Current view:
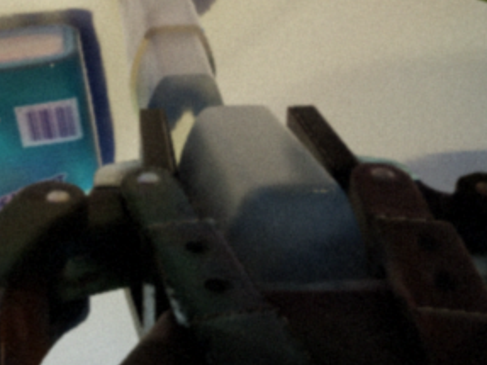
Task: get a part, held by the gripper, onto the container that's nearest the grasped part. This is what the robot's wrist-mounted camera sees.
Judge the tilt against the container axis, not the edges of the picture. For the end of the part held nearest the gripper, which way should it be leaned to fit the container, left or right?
left

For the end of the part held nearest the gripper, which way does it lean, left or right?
right
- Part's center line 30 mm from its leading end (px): (268,260)

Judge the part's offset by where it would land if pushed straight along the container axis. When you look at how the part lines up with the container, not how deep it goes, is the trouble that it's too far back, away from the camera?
No

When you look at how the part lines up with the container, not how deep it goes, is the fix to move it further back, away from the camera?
Yes
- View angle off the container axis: 37°

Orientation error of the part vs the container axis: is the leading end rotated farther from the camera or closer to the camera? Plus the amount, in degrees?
Farther, 15°
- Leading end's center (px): (232,192)
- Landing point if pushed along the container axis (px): (208,114)
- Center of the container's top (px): (184,131)
